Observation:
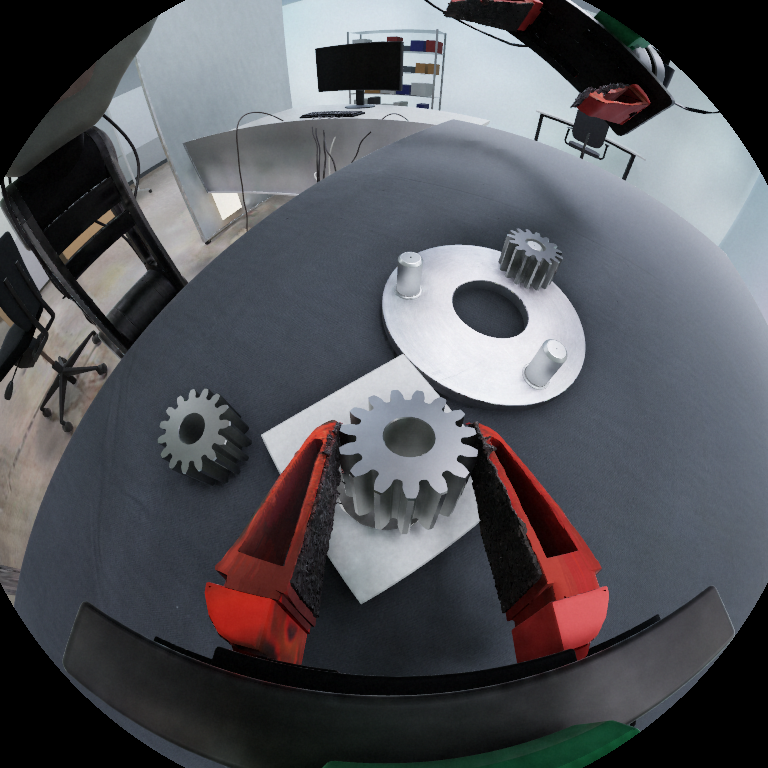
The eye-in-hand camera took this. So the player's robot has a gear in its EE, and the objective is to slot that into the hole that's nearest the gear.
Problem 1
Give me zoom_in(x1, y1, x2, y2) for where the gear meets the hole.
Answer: zoom_in(290, 360, 560, 630)
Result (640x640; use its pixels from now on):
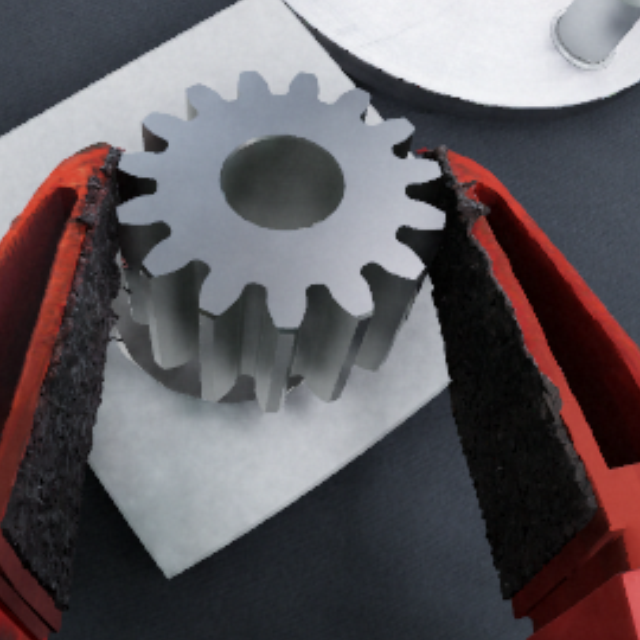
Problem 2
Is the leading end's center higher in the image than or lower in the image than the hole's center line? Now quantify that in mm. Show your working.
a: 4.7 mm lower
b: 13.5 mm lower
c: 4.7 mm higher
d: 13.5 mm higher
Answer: Leading end at (269, 285), hole at (231, 266)
Gap along the axis ≈ 7.4 mm
Pushed straight in, it lands at (266, 293)
Its miss has a component of 27.7 px down in the image
Scale that way ≈ 5.93 px/mm
Offset = 27.7 / 5.93 = 4.7 mm
Answer: a
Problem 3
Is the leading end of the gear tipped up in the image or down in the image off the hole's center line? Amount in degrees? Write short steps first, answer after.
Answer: Leading end at (269, 285)
20 mm back along its center line: (279, 205)
If it were straight, that would be at (280, 254)
The difference has a component of 51.2 px up in the image
At about 7.47 px/mm, that's 51.2 / 7.47 = 6.9 mm
Its tail end leans asin(6.9 / 20) = 20° that way, so its leading end points down in the image
Answer: 20° down
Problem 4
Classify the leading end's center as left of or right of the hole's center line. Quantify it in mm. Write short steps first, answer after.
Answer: Leading end at (269, 285), hole at (231, 266)
Gap along the axis ≈ 7.4 mm
Pushed straight in, it lands at (266, 293)
Its miss has a component of 34.7 px right
Scale that way ≈ 6.15 px/mm
Offset = 34.7 / 6.15 = 5.6 mm
Answer: 5.6 mm right
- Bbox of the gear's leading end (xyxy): [131, 180, 405, 412]
